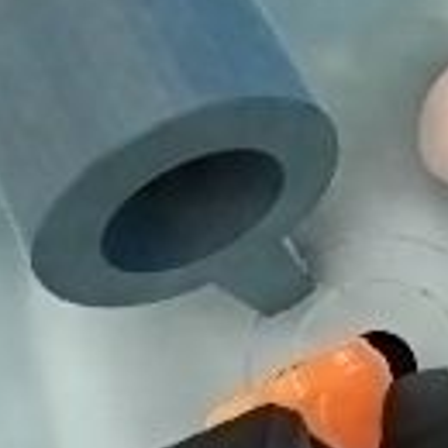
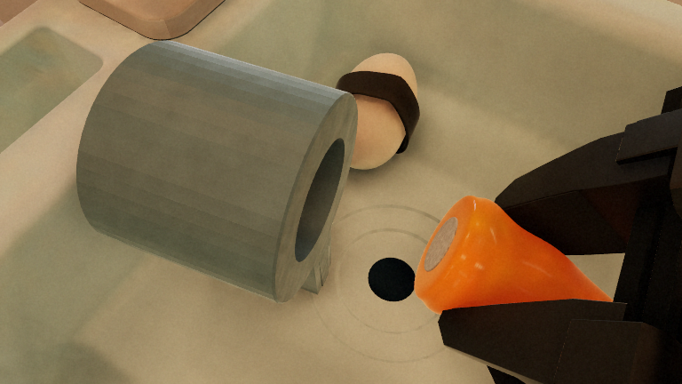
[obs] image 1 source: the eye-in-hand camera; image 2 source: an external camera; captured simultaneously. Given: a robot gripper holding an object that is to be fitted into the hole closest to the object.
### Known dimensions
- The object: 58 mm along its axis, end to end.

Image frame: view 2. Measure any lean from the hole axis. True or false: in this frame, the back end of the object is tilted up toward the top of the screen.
False
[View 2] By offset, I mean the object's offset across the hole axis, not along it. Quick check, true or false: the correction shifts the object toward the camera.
True
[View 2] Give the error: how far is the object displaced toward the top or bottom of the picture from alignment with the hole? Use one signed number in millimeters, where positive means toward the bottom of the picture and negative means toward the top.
+0.8 mm
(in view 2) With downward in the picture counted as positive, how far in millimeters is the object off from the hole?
+0.8 mm
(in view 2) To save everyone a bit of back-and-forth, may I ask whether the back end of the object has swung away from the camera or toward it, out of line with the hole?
Away
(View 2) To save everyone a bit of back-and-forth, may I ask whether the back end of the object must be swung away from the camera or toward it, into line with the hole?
Toward
